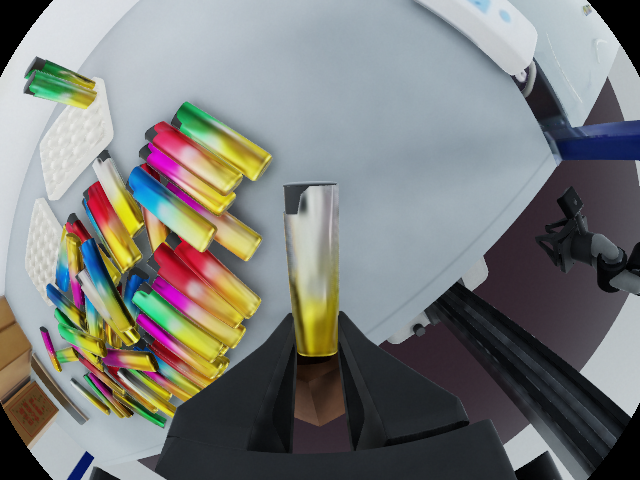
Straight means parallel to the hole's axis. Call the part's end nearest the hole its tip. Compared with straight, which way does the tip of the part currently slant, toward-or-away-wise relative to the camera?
Away from the camera
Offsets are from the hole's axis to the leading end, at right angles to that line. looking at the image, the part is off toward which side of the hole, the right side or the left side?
the right side
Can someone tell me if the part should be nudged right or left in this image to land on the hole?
It should be nudged left.
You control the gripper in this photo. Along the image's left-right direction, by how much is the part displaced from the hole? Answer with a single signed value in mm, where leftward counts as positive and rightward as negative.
-4.6 mm
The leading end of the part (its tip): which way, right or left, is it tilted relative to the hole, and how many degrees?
Left, 5.1°
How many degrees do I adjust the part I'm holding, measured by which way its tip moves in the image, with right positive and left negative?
5.1°
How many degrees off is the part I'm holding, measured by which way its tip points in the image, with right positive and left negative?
-5.1°
